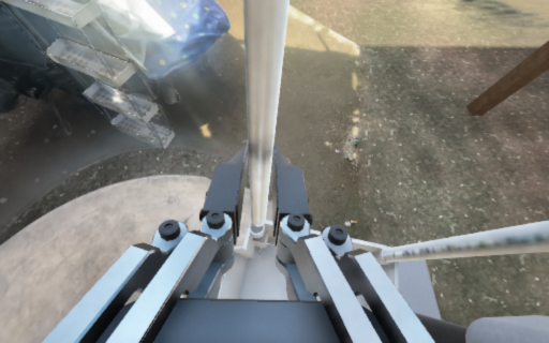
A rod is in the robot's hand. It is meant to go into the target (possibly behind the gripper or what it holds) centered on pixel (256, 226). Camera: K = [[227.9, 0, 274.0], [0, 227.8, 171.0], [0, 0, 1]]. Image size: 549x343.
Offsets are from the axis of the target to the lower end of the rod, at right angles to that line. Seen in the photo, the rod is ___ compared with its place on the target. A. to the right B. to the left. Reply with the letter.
A
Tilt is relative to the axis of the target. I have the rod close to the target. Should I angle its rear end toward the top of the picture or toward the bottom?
Bottom
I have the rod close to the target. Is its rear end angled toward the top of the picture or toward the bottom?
Top
